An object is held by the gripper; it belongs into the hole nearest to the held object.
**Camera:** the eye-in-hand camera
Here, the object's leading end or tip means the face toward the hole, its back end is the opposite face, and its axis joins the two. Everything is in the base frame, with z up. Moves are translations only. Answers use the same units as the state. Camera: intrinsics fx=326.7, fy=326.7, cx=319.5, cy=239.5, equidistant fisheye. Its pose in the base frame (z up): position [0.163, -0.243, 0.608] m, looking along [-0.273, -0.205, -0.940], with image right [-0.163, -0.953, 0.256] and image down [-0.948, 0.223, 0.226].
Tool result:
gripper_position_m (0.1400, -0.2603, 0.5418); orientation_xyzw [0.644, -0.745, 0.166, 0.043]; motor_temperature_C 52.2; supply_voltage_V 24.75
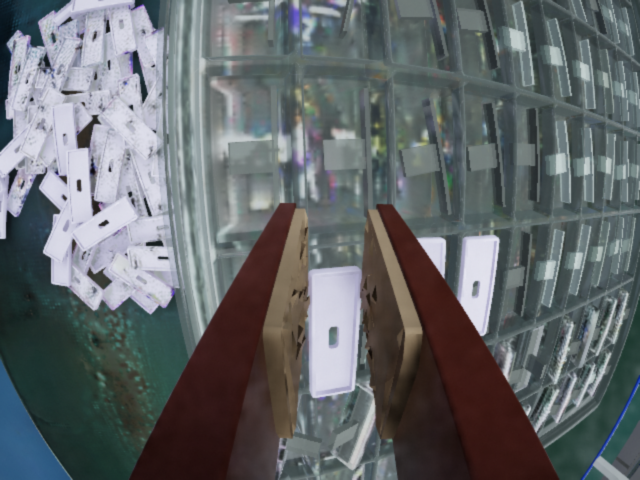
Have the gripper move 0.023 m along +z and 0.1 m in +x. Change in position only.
(0.1000, 0.0000, 0.0230)
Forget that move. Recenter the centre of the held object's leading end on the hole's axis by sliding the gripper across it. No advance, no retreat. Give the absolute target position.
(0.1396, -0.2672, 0.5418)
